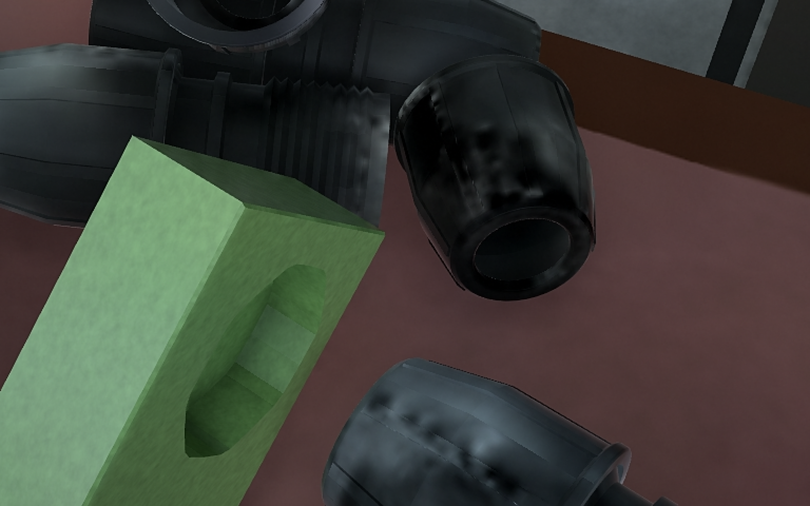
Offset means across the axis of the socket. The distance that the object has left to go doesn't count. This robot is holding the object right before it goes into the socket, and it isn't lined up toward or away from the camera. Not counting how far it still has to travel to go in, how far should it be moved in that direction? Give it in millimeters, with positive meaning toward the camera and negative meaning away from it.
+25.6 mm

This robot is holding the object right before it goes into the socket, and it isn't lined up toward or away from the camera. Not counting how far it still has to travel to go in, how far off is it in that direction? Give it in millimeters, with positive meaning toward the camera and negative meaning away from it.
-25.6 mm

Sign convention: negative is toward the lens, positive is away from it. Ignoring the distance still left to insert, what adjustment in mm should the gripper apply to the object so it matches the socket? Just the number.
-25.6
